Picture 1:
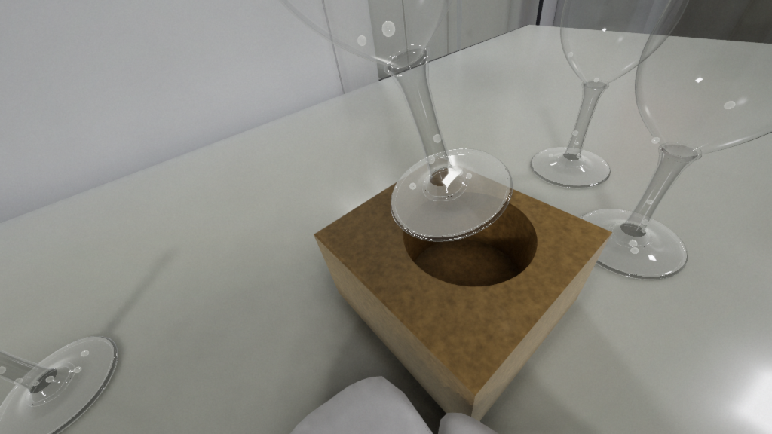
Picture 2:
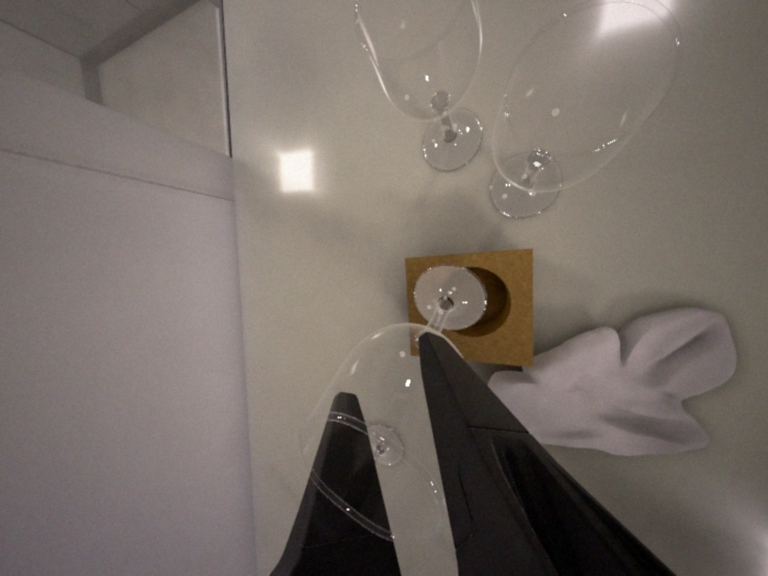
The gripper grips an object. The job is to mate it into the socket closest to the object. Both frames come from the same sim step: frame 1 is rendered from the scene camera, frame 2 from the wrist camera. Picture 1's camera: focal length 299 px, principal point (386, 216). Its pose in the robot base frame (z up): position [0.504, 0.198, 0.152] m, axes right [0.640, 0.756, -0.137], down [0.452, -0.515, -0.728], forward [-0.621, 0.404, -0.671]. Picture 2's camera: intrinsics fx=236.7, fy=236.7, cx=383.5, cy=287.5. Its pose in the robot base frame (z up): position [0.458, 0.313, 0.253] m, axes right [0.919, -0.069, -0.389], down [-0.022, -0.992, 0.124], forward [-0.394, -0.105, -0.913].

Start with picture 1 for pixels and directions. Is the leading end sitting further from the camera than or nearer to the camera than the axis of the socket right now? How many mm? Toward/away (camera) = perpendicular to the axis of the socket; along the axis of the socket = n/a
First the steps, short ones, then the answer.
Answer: Leading end at (448, 192), socket at (466, 232)
Gap along the axis ≈ 10.7 mm
Pushed straight in, it lands at (448, 209)
Its miss has a component of 21.6 px further from the camera
Scale that way ≈ 1.48 px/mm
Offset = 21.6 / 1.48 = 14.6 mm
Answer: further, 14.6 mm
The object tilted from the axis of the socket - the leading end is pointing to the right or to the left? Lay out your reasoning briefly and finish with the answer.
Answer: Leading end at (448, 192)
50 mm back along its center line: (417, 97)
If it were straight, that would be at (448, 82)
The difference has a component of 29.1 px to the left
At about 2.89 px/mm, that's 29.1 / 2.89 = 10.1 mm
Its rear end leans asin(10.1 / 50) = 12° that way, so its leading end points to the right
Answer: right
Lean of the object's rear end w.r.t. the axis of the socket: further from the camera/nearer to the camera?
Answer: nearer
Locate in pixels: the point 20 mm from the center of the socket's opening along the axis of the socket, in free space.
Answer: (469, 197)
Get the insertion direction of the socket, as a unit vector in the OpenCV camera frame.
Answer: [0.14, 0.73, 0.67]
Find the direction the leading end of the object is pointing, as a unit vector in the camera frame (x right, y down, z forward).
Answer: [0.36, 0.60, 0.71]
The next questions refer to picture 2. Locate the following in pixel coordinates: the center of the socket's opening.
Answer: (471, 302)
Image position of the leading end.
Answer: (448, 297)
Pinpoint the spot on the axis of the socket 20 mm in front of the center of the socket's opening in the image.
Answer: (469, 307)
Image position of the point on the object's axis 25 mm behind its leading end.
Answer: (442, 311)
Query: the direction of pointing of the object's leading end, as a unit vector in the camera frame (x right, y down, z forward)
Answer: [0.41, -0.37, 0.83]
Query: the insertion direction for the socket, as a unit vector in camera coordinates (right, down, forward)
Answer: [0.39, -0.12, 0.91]
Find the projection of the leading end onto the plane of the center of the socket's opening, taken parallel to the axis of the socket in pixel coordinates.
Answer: (450, 295)
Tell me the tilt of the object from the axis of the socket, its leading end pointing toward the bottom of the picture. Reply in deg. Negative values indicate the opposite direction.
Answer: -15
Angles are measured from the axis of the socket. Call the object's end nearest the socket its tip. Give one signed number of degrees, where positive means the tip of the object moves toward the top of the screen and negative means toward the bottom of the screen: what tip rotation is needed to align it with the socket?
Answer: -15
